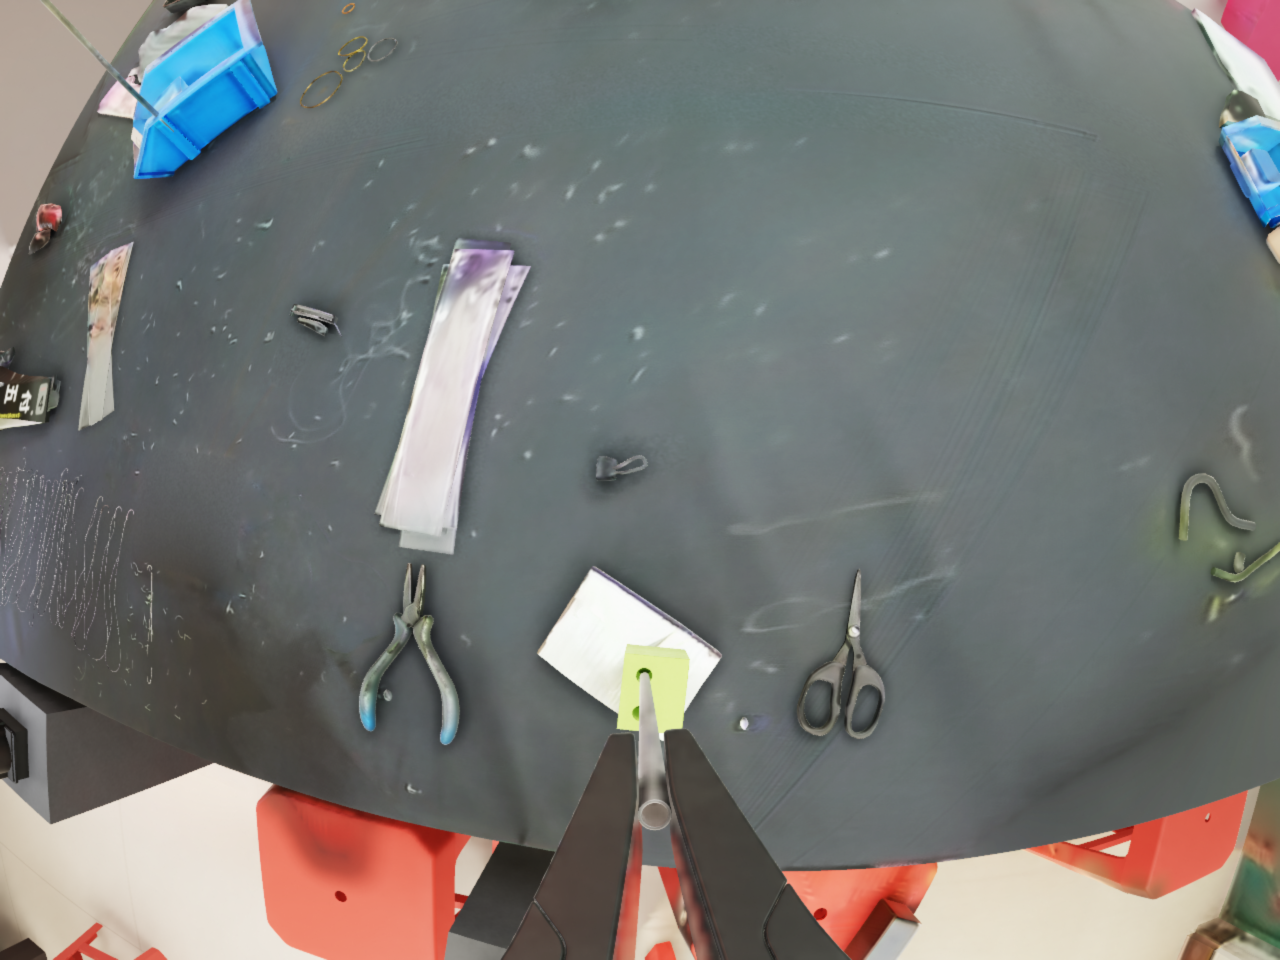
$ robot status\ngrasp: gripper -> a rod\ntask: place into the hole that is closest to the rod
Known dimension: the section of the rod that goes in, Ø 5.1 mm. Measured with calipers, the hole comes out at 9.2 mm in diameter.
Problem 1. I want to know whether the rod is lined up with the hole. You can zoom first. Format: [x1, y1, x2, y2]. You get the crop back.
[600, 620, 700, 720]
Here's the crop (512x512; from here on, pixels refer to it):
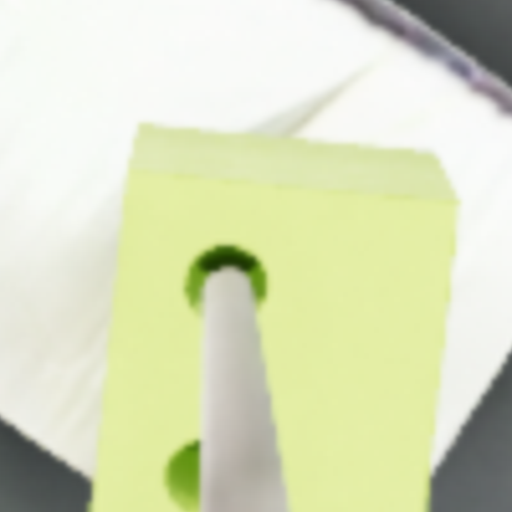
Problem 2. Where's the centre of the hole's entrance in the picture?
(226, 286)
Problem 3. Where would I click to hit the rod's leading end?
(227, 292)
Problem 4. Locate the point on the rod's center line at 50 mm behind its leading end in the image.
(231, 343)
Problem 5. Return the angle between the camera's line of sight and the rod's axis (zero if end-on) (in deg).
5 degrees
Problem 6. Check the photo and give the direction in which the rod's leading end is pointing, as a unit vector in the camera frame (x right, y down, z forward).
[0.00, 0.23, 0.97]
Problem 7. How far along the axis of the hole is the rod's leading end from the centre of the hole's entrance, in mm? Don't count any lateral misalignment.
Hard to tell when looking along the axis: about 20 to 56 mm. A look from the side would help.
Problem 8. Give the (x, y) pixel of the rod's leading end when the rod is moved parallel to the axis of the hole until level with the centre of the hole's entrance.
(228, 251)
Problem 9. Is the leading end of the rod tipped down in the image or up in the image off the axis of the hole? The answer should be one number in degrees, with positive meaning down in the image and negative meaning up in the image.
+5
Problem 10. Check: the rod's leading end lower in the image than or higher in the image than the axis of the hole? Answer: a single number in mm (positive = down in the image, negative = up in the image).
-4
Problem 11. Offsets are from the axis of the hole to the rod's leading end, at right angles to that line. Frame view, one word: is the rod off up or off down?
up
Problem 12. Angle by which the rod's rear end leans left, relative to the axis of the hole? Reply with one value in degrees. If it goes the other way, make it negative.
0
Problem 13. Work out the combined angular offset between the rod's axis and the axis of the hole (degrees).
5 degrees
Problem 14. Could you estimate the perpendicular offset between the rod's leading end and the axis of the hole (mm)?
4 mm
